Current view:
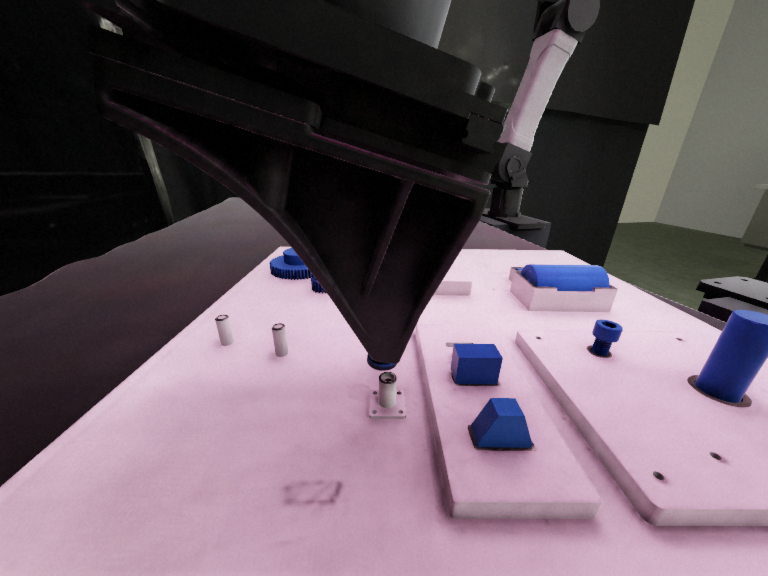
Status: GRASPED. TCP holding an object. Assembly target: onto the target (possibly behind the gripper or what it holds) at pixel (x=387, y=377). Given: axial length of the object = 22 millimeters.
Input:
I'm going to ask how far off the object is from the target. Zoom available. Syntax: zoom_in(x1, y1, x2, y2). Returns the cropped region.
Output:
zoom_in(320, 330, 420, 430)
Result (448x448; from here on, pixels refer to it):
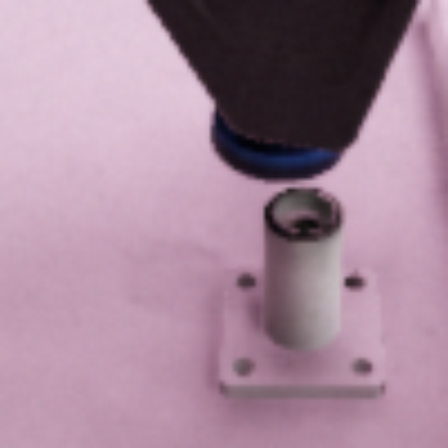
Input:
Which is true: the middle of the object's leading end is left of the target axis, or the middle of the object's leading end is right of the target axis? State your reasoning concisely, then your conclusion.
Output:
Leading end at [279, 142], target at [304, 210]
Gap along the axis ≈ 6.4 mm
Pushed straight on, it lands at [278, 191]
Its miss has a component of 26.3 px left
Scale that way ≈ 9.47 px/mm
Offset = 26.3 / 9.47 = 2.8 mm
Final answer: left
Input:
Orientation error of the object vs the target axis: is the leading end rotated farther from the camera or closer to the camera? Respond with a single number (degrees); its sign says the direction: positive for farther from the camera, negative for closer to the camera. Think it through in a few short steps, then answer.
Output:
If it were straight, the object would be seen about 53° from end-on
It's seen about 54° from end-on
Its back end leans 54 - 53 = 1° farther from the camera, so its leading end points closer to the camera
Final answer: -1
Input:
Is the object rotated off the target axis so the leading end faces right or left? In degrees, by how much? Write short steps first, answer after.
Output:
Leading end at [279, 142]
10 mm back along its center line: [283, 60]
If it were straight, that would be at [280, 61]
The difference has a component of 3.1 px right
At about 9.81 px/mm, that's 3.1 / 9.81 = 0.3 mm
Its back end leans asin(0.3 / 10) = 2° that way, so its leading end points left
Final answer: left, 2°
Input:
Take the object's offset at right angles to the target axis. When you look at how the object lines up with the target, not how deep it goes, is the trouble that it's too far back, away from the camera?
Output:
Yes
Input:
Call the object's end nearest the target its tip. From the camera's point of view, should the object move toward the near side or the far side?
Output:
Toward the near side.
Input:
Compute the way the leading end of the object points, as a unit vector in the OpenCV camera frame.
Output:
[-0.05, 0.92, 0.38]
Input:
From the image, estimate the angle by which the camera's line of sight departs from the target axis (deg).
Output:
50°
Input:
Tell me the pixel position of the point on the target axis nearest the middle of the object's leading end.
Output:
[305, 160]
